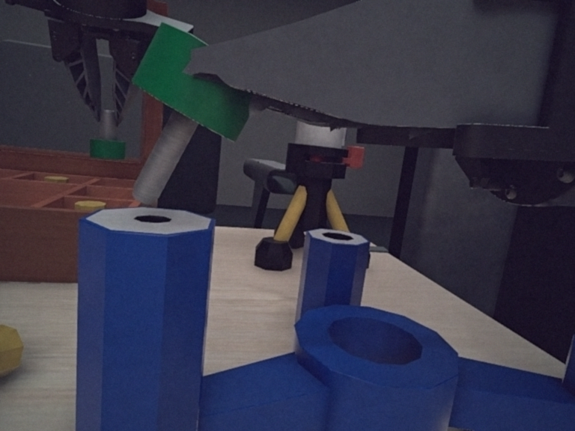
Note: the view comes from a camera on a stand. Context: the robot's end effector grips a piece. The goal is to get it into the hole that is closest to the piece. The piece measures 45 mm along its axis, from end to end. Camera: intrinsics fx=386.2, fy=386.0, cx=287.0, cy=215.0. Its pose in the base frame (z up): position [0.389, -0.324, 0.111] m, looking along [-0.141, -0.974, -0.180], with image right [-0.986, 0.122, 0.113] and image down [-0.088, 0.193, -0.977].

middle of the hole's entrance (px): (153, 218)
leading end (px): (141, 200)
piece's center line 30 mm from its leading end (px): (191, 107)
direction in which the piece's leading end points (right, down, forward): [-0.51, 0.85, 0.13]
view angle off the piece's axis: 74°
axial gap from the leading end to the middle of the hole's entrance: 5.8 mm
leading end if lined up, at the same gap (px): (154, 199)
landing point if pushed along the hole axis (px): (140, 219)
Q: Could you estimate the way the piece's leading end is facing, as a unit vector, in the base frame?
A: [0.41, -0.02, -0.91]
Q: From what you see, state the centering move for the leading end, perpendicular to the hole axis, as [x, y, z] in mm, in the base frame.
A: [-3.0, -2.4, 0.0]
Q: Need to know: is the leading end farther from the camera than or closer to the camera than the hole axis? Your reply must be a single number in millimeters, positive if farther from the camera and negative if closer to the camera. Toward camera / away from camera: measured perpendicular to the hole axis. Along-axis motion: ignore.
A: -1.7
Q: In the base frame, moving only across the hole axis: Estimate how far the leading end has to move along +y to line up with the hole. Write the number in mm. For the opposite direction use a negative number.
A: -2.4
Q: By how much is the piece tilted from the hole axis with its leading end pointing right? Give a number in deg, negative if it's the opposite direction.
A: -23
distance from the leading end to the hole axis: 3.8 mm
